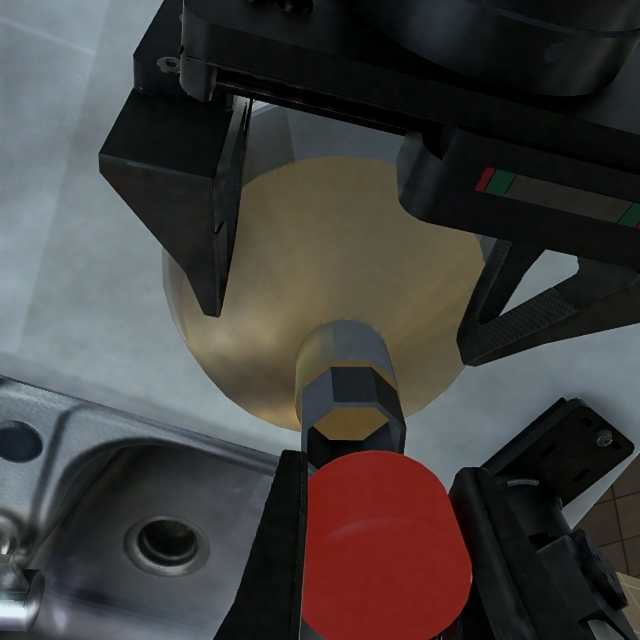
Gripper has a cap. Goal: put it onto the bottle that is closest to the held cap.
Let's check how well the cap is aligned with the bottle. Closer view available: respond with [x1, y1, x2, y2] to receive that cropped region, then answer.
[210, 350, 500, 640]
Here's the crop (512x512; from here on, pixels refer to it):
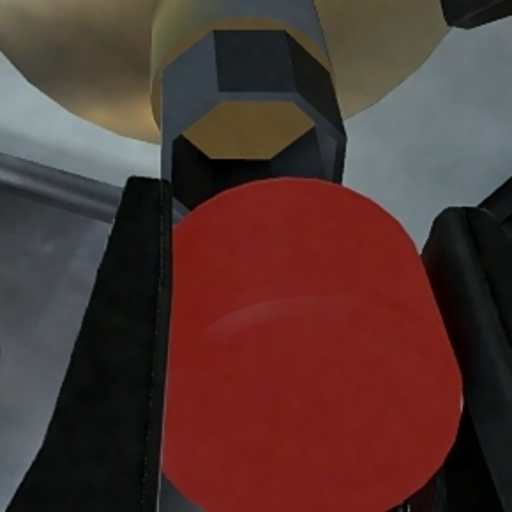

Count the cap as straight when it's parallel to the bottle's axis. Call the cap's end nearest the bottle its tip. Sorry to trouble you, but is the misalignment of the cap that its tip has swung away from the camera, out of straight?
Yes
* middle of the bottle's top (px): [253, 169]
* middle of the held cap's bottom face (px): [284, 285]
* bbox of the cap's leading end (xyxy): [149, 172, 419, 388]
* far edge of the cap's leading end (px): [298, 388]
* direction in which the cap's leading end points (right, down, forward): [-0.02, -0.37, 0.93]
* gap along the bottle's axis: 21.4 mm
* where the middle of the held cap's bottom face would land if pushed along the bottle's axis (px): [266, 168]
